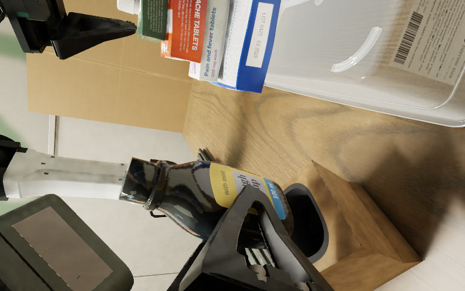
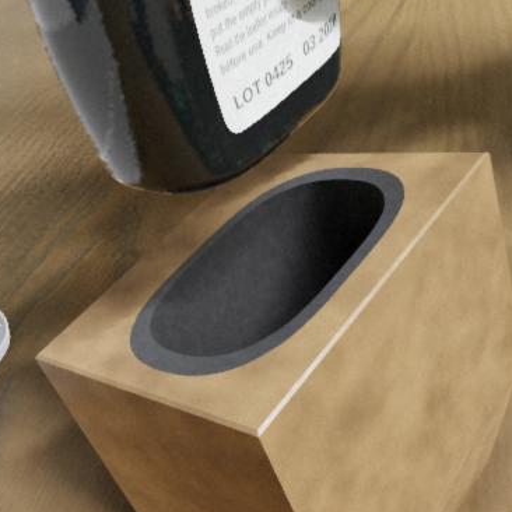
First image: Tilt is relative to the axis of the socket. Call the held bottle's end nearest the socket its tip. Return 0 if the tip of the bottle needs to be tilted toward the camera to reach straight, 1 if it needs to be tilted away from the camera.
1
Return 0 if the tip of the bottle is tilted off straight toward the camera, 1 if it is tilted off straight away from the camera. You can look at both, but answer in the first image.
0
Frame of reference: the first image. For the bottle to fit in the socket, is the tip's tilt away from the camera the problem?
No
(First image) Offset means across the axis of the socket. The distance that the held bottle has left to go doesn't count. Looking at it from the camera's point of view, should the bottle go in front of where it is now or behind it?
behind
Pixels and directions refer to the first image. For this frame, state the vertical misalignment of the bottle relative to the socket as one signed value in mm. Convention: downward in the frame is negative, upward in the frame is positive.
-1.7 mm
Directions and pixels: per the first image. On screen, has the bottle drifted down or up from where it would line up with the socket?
Down
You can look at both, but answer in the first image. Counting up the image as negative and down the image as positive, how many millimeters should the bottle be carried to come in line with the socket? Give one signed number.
-1.7 mm
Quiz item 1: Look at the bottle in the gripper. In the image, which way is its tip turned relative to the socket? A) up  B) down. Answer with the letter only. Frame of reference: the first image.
A
